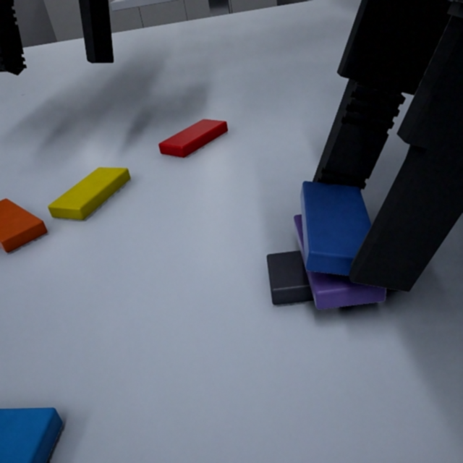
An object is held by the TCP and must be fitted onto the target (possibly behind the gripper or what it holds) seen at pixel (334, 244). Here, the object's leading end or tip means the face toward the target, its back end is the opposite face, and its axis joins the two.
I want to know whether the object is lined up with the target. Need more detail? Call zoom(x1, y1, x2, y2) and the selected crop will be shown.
zoom(270, 140, 460, 330)
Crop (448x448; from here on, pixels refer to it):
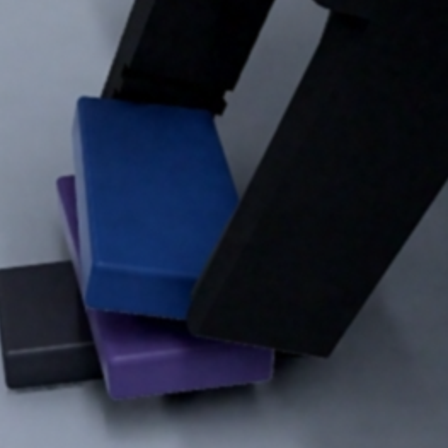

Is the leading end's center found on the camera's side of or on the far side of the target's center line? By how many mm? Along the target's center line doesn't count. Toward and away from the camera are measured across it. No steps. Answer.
0.0 mm

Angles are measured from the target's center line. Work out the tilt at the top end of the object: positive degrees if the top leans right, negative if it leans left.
+13°

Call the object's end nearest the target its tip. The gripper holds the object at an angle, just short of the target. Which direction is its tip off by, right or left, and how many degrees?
Left, 13 degrees

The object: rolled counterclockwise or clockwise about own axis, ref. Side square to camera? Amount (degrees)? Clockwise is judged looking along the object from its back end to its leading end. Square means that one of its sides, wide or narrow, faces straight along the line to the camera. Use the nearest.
counterclockwise, 13°

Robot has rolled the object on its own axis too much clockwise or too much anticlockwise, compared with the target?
clockwise

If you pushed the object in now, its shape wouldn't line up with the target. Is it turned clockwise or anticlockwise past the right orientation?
It's turned clockwise past it.

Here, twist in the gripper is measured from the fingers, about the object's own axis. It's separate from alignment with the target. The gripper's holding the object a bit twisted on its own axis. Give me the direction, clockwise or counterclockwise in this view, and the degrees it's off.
Clockwise, 7°

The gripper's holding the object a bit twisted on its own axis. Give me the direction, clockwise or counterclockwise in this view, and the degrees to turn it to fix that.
Counterclockwise, 7°
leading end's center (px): [150, 219]
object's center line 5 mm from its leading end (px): [158, 187]
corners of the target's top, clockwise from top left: [53, 174], [185, 156], [279, 340], [107, 362]
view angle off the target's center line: 55°
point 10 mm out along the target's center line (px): [149, 182]
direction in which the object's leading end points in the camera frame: [-0.08, 0.84, 0.54]
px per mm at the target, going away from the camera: 4.3
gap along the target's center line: 4.2 mm
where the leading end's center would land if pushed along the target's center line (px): [150, 245]
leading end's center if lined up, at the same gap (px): [150, 219]
